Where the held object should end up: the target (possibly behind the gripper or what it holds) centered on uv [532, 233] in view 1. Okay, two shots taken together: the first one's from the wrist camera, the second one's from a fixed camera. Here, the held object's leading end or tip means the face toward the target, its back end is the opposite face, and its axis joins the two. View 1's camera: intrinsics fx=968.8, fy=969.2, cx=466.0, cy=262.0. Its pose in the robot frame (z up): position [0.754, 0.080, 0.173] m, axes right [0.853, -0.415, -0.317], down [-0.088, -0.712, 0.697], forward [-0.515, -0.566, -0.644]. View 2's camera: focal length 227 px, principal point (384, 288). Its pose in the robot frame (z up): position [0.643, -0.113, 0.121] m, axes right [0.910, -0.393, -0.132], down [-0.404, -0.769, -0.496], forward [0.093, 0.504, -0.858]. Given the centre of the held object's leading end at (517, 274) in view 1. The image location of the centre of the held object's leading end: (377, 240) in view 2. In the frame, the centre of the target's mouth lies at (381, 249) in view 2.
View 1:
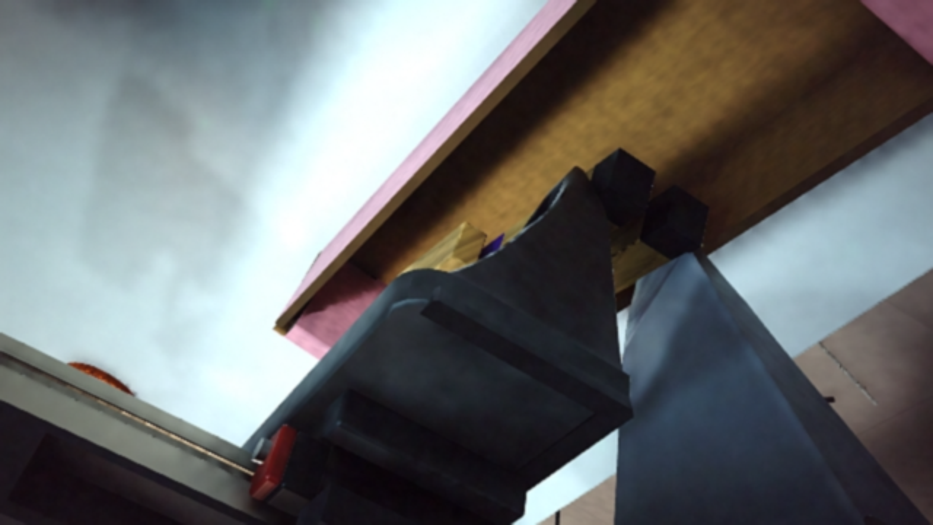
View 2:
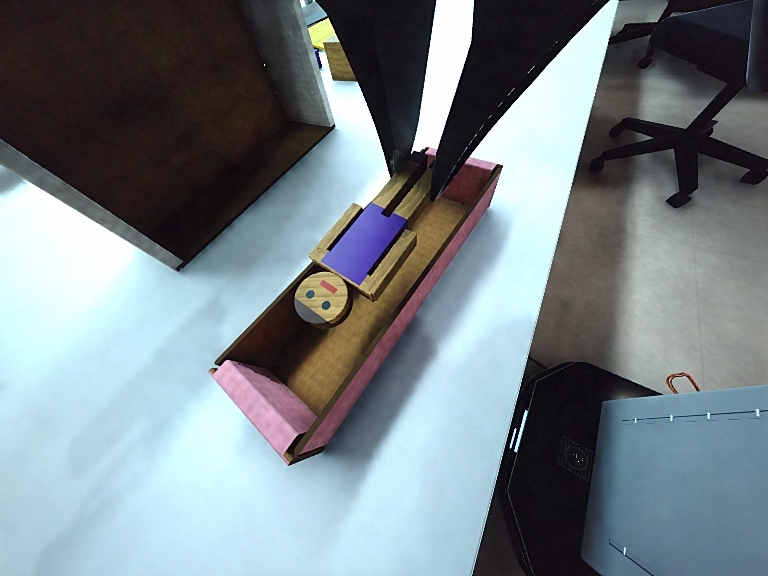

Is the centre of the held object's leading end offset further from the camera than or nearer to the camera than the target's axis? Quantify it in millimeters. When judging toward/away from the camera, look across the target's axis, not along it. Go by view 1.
Further, 2.4 mm

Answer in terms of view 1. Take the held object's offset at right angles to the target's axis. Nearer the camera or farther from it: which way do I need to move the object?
Nearer the camera.

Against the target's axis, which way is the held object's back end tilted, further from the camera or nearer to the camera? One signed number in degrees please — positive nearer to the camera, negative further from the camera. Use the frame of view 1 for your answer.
-8

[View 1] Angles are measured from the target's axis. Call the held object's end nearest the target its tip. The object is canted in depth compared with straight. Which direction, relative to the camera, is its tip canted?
Toward the camera

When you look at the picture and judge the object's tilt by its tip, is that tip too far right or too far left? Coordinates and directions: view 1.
The tip is too far left.

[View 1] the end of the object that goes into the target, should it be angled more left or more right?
right
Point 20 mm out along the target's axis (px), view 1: (505, 301)
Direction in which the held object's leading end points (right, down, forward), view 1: [0.29, -0.80, 0.53]
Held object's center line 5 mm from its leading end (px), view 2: (375, 233)
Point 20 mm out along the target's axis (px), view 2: (374, 220)
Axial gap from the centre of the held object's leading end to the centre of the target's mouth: 10.2 mm
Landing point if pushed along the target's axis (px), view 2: (380, 253)
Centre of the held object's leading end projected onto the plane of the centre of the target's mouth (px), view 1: (530, 241)
